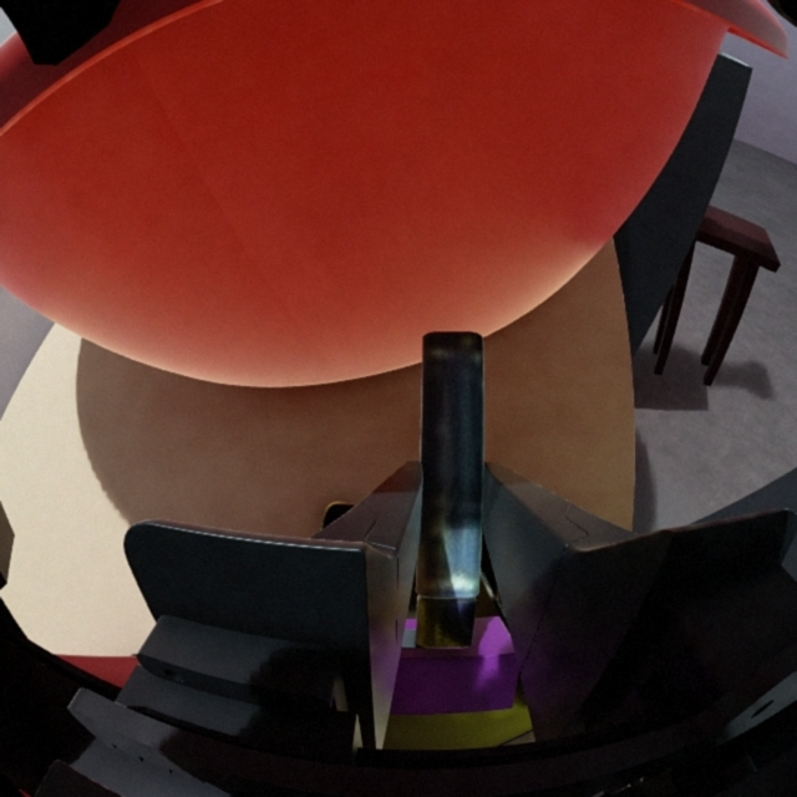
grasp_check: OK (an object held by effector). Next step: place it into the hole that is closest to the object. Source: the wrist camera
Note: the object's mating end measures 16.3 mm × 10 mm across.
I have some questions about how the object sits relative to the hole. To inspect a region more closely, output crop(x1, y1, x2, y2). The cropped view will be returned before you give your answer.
crop(300, 420, 630, 750)
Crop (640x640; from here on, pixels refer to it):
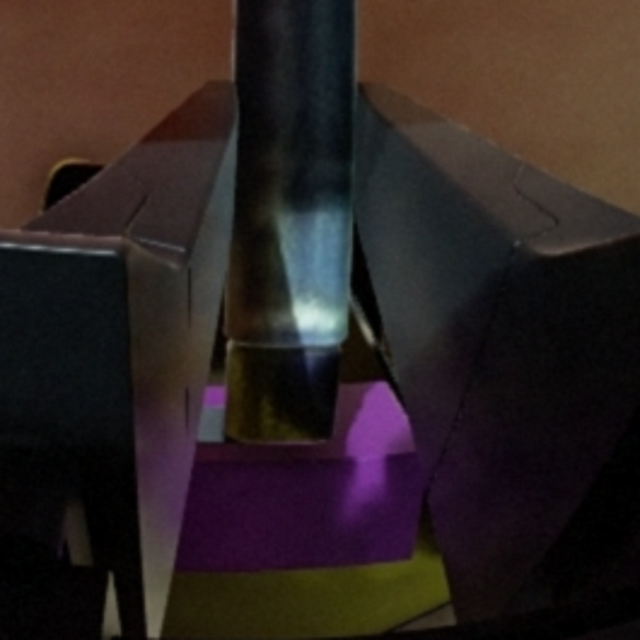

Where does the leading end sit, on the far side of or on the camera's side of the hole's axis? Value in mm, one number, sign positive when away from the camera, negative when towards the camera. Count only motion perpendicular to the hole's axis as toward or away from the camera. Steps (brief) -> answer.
Leading end at [279, 432], hole at [234, 424]
Gap along the axis ≈ 4.1 mm
Pushed straight in, it lands at [277, 454]
Its miss has a component of 29.2 px towards the camera
Scale that way ≈ 2.94 px/mm
Offset = 29.2 / 2.94 = 9.9 mm
Answer: -9.9

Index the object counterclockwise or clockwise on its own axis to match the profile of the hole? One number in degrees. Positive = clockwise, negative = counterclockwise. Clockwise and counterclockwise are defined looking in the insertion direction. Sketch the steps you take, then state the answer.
Across its leading end, its midline runs from [224, 430] to [333, 433]
Matched to the hole, that would run from [224, 433] to [333, 430]
So it's rolled about 7° clockwise
Answer: -7

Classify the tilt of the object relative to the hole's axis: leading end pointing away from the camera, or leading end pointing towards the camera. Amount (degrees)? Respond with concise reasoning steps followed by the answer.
If it were straight, the object would be seen about 61° from end-on
It's seen about 64° from end-on
Its rear end leans 64 - 61 = 3° away from the camera, so its leading end points towards the camera
Answer: towards, 3°

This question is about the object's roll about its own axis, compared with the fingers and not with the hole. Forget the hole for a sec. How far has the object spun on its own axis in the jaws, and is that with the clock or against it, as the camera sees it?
5 degrees with the clock

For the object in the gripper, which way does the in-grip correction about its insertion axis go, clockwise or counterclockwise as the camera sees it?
counterclockwise
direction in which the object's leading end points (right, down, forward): [-0.03, 0.99, -0.16]
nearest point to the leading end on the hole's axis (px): [235, 403]
